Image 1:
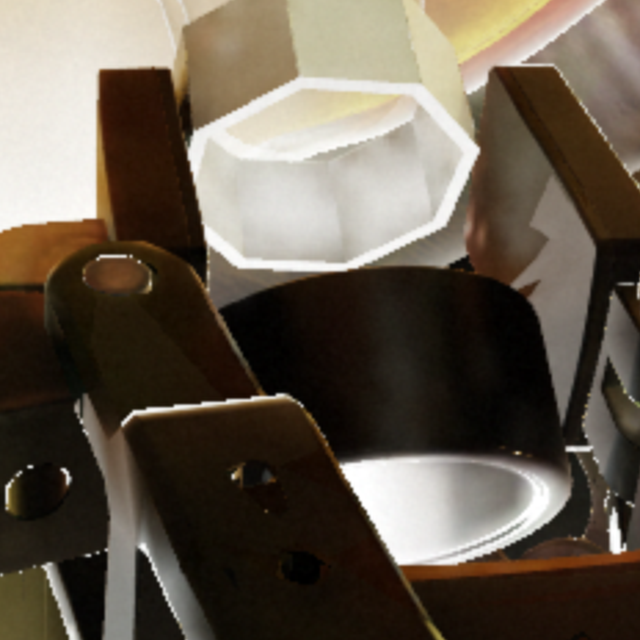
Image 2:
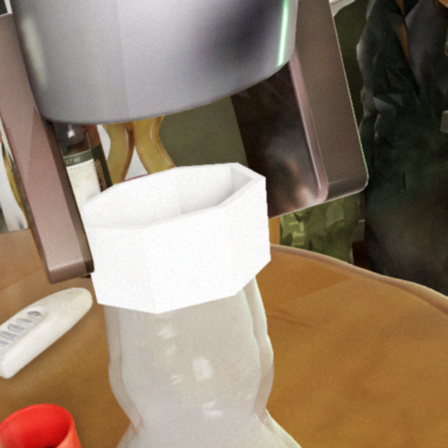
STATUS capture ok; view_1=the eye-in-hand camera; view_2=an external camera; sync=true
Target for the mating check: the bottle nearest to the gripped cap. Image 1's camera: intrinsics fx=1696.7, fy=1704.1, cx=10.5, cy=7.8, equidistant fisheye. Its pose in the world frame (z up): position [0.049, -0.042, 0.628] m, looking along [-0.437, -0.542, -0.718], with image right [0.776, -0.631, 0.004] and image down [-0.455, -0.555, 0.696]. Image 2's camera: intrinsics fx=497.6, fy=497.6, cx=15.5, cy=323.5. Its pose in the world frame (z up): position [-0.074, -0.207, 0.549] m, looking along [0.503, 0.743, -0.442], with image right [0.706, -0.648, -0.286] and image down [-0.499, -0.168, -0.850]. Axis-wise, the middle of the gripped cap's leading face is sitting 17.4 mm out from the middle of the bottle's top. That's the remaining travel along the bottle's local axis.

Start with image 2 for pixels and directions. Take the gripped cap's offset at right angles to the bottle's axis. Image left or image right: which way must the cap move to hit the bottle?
Image left

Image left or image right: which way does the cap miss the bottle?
Image right

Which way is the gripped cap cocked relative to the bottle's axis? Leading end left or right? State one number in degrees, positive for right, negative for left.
-4

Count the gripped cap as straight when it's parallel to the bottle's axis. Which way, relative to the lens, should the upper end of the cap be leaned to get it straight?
Away from the lens

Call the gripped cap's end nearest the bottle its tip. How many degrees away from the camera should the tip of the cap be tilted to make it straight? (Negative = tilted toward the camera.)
-9°

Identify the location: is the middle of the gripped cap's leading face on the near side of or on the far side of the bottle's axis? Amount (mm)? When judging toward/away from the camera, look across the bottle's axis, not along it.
3.1 mm to the near side

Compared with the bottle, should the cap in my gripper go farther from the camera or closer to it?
It should go farther from the camera.
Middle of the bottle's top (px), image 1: [326, 180]
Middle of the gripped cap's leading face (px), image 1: [351, 350]
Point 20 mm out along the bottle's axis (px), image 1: [353, 352]
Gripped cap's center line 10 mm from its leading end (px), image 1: [364, 452]
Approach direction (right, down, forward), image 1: [0.00, -0.70, 0.72]
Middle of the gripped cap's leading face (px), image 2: [154, 79]
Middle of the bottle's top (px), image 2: [161, 193]
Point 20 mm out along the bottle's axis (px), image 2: [139, 61]
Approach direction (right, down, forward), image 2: [0.29, 0.85, 0.44]
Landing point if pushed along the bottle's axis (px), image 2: [172, 197]
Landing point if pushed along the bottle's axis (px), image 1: [328, 203]
